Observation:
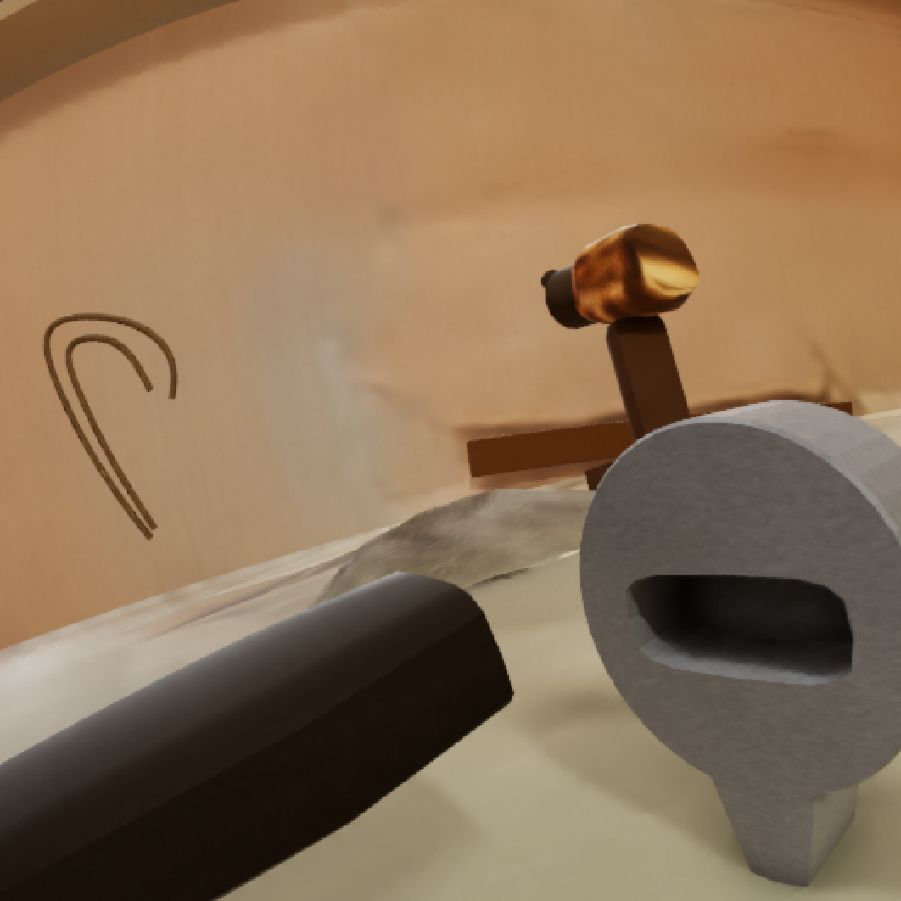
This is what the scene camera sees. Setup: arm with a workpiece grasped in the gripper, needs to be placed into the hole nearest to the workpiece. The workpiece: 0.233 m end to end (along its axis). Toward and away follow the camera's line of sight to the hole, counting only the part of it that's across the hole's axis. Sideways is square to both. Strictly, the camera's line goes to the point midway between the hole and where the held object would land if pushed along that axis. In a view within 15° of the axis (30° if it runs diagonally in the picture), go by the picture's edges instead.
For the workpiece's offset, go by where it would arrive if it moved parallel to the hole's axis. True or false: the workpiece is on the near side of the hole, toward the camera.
False
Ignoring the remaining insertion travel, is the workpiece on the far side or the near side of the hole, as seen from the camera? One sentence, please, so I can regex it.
It is on the far side.
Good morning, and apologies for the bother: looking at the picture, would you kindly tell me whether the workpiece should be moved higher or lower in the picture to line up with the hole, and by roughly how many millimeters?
Lower, by 16.4 mm
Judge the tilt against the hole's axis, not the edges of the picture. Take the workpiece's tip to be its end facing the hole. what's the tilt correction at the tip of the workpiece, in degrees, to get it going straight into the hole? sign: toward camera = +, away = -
-7.9°
